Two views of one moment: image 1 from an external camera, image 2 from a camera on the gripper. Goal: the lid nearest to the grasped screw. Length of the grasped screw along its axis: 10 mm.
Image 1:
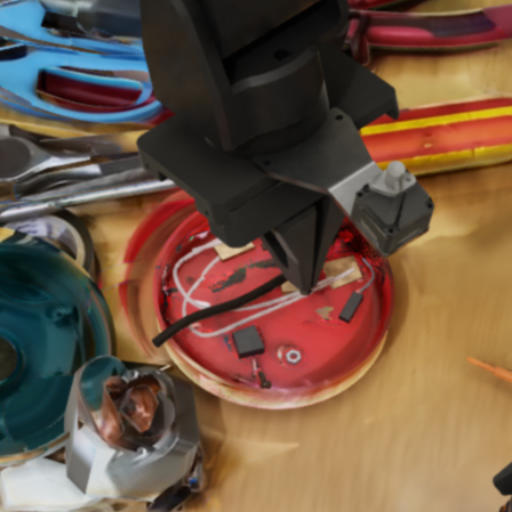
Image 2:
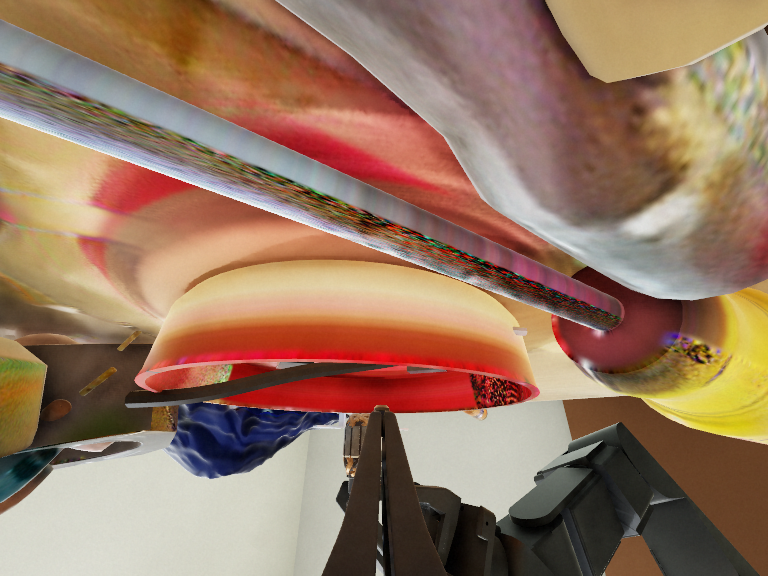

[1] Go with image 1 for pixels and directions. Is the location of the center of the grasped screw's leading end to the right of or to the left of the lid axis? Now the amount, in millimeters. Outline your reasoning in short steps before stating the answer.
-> Leading end at (305, 292), lid at (273, 290)
Gap along the axis ≈ 0.6 mm
Pushed straight in, it lands at (305, 292)
Its miss has a component of 31.7 px to the right
Scale that way ≈ 2.16 px/mm
Offset = 31.7 / 2.16 = 14.7 mm
So: 14.7 mm right
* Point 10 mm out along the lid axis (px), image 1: (274, 278)
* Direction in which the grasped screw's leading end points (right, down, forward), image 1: [0.03, 0.55, 0.83]
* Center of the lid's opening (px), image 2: (349, 399)
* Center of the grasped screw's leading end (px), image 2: (381, 405)
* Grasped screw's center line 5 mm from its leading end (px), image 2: (381, 420)
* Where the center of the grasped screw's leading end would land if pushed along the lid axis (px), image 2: (381, 403)

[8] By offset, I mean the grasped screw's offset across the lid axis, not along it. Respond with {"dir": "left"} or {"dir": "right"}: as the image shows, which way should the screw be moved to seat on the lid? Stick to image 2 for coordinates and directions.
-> {"dir": "left"}
